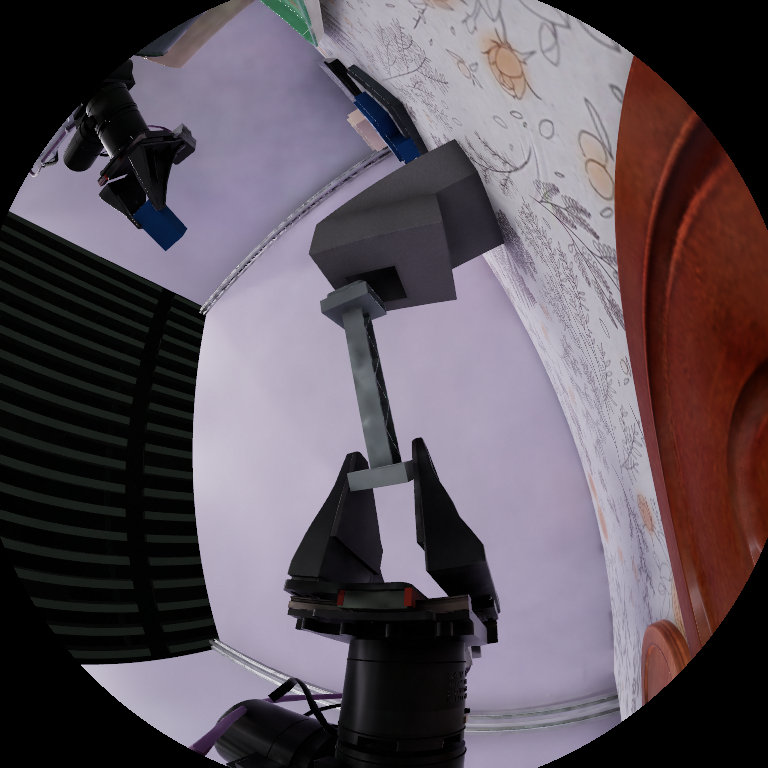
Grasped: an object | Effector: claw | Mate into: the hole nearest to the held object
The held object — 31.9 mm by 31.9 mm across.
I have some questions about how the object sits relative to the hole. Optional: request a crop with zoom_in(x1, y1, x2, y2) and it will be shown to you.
zoom_in(230, 190, 500, 460)
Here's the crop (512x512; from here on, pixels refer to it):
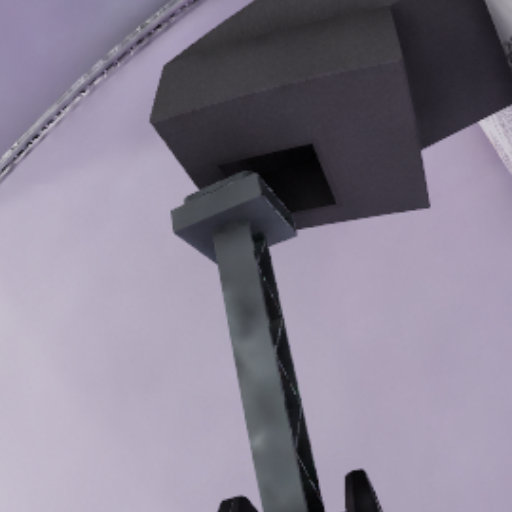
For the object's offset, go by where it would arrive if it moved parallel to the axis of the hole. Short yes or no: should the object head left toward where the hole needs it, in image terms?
No
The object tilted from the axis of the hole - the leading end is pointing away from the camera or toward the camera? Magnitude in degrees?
toward, 5.1°
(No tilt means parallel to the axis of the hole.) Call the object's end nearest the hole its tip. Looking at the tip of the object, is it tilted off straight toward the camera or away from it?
Toward
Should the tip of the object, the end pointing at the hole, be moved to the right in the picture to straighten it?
Yes
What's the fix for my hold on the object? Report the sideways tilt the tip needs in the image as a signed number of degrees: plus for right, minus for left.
11.9°
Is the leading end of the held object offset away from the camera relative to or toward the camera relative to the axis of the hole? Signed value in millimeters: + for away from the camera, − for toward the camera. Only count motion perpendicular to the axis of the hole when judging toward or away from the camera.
-1
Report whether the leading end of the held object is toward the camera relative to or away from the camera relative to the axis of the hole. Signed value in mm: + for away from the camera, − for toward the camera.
-1
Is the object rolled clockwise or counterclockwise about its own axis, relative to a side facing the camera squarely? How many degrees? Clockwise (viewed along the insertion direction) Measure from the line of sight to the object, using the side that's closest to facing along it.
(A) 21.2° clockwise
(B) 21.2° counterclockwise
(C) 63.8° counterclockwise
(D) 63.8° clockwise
B
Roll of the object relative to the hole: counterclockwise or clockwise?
counterclockwise
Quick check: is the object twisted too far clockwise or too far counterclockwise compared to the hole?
counterclockwise
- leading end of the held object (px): (232, 200)
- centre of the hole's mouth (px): (279, 185)
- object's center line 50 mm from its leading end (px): (257, 332)
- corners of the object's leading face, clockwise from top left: (179, 198), (250, 167), (281, 203), (216, 229)
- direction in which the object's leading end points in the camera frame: [-0.20, -0.94, 0.27]
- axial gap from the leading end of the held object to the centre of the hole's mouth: 9 mm
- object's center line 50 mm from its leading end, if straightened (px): (223, 329)
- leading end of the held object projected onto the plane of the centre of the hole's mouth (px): (233, 181)
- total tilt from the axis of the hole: 13.0°
